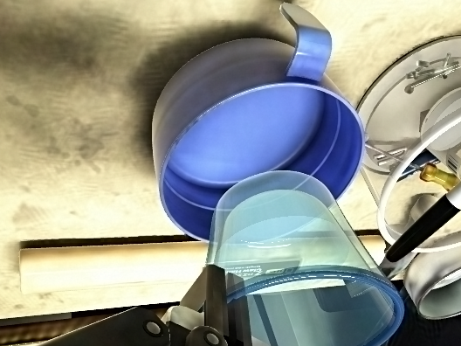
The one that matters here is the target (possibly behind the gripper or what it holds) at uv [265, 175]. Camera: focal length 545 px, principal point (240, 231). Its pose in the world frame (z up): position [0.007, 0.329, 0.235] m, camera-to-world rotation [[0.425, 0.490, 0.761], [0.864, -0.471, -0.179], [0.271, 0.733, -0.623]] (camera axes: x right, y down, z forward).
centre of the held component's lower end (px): (272, 209)
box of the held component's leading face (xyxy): [214, 168, 329, 243]
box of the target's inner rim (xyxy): [163, 86, 361, 243]
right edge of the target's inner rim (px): (361, 132)
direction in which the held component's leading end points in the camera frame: [-0.12, -0.79, 0.61]
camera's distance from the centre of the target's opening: 27.4 cm

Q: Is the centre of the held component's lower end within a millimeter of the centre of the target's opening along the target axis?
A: no
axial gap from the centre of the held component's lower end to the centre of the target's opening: 33.9 mm
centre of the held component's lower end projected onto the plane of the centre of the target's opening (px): (250, 159)
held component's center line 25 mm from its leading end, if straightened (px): (290, 252)

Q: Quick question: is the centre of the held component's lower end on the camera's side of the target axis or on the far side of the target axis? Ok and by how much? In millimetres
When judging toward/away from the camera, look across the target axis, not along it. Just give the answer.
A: 15.0 mm to the camera's side

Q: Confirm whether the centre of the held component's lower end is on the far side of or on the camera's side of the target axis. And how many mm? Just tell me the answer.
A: 15.0 mm to the camera's side

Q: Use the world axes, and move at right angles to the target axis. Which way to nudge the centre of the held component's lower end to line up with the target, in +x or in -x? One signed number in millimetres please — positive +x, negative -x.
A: +15.3

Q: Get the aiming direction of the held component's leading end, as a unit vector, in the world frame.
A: [0.03, 0.16, -0.99]

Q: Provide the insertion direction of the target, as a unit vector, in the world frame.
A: [0.00, 0.00, -1.00]

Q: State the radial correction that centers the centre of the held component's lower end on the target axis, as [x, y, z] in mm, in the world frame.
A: [15.3, 1.4, 0.0]

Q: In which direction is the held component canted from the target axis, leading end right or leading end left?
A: right

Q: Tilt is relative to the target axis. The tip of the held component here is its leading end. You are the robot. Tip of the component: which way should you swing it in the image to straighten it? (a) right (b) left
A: b
